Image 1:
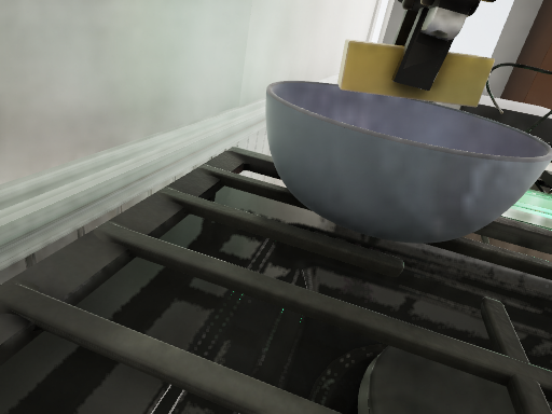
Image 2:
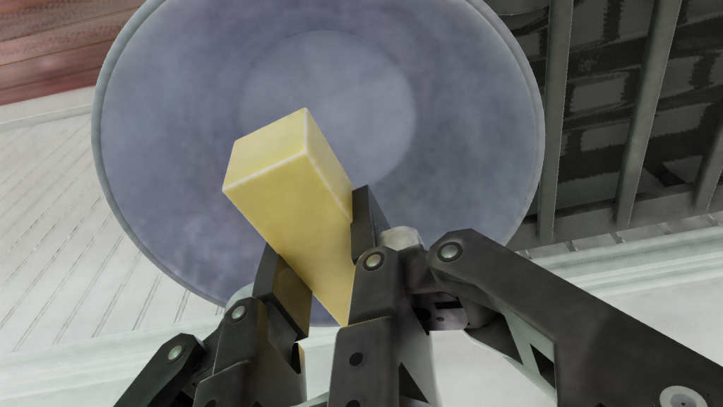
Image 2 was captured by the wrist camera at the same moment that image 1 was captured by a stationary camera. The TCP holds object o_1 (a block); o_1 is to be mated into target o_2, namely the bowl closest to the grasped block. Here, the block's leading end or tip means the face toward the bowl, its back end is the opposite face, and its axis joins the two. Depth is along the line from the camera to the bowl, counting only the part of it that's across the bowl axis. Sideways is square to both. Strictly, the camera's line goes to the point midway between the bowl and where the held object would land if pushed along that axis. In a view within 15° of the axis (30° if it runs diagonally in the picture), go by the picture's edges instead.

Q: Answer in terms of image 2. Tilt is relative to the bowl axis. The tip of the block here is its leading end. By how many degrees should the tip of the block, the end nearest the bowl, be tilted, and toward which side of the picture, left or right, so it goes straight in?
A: 3° to the right
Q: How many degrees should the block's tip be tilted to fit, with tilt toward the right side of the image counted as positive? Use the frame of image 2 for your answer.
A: 3°
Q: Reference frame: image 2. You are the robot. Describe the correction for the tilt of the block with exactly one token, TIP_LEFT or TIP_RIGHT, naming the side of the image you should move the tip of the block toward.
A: TIP_RIGHT
